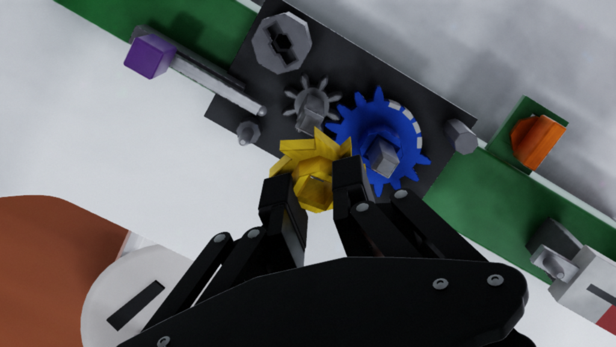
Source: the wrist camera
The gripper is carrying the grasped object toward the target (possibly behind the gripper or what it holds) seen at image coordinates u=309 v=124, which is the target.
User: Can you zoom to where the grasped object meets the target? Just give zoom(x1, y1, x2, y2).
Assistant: zoom(270, 110, 430, 270)
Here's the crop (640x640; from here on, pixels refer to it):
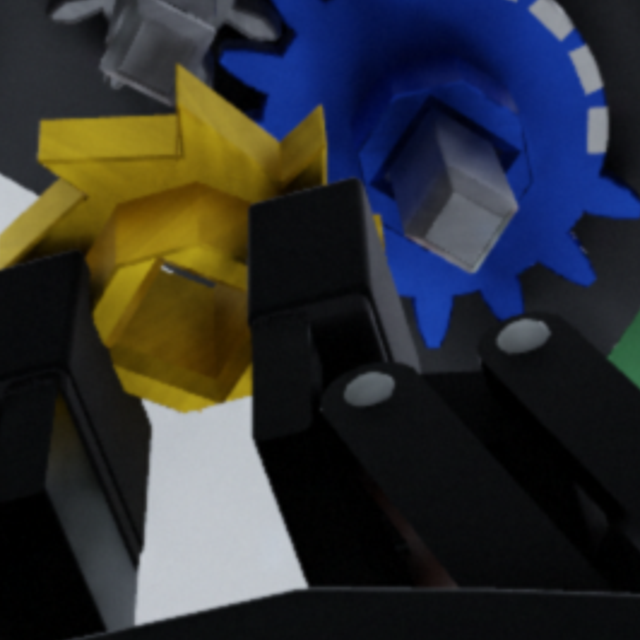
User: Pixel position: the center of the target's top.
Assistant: [156, 57]
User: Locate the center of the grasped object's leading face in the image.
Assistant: [188, 223]
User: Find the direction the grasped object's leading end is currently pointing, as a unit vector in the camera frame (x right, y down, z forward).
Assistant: [0.00, -0.61, 0.79]
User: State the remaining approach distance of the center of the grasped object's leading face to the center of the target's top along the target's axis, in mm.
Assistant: Unclear when looking along the axis: probably 14 to 35 mm. A look from the side would settle it.
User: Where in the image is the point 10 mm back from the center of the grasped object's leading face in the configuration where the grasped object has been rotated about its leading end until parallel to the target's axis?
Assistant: [186, 262]
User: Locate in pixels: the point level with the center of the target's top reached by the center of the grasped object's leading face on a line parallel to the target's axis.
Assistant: [192, 159]
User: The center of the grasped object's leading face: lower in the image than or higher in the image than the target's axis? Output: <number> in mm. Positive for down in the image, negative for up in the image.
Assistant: 9.4
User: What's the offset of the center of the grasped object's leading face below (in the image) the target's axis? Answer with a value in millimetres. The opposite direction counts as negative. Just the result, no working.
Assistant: 9.4
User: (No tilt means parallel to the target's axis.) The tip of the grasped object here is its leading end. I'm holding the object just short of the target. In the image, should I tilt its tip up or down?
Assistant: Down
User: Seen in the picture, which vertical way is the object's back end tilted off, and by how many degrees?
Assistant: Down, 19°
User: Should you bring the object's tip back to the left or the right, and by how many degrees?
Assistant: The right, 2°
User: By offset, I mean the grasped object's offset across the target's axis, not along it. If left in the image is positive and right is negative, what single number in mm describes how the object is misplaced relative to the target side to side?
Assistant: -3.3 mm
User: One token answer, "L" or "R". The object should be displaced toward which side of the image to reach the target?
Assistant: L
